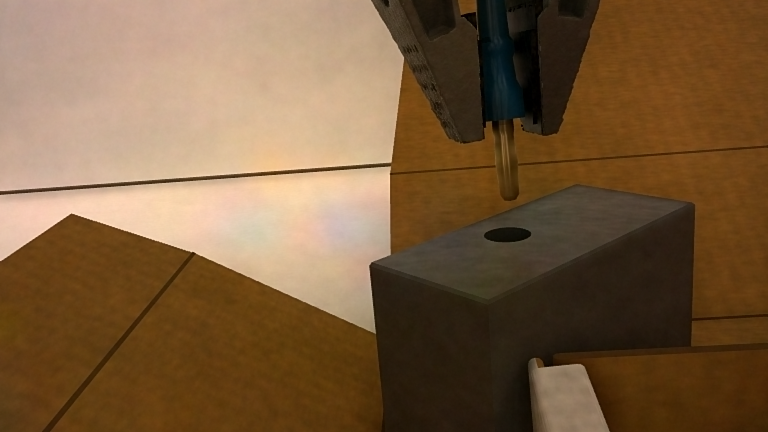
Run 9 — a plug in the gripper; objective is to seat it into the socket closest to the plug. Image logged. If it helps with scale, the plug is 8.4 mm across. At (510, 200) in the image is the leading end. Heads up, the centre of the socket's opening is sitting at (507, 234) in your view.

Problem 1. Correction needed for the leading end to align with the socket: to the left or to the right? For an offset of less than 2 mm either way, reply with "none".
none

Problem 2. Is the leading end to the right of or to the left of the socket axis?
right

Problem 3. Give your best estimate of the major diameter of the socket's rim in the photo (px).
47 px

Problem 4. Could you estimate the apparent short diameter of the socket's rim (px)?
15 px

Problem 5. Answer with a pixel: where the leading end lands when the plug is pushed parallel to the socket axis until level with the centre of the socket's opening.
(511, 237)

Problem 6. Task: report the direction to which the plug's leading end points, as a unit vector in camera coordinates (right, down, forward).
[0.12, 0.99, 0.12]

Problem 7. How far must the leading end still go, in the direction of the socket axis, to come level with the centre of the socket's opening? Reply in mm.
7.2 mm

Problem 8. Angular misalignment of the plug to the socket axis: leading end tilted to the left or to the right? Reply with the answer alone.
right

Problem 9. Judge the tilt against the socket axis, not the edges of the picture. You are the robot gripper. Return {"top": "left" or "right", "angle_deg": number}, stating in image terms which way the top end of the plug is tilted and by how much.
{"top": "left", "angle_deg": 3}

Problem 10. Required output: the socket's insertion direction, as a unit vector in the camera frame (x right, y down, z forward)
[0.09, 0.95, 0.29]

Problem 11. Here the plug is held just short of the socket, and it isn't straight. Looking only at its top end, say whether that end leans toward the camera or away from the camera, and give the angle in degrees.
Away from the camera, 9°

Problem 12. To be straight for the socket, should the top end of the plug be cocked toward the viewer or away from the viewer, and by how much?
Toward the viewer, 9°

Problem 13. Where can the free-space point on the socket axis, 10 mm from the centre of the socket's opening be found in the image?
(505, 184)

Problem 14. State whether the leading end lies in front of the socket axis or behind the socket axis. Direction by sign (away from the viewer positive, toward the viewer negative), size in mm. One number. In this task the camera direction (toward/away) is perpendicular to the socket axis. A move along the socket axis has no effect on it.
-1.6
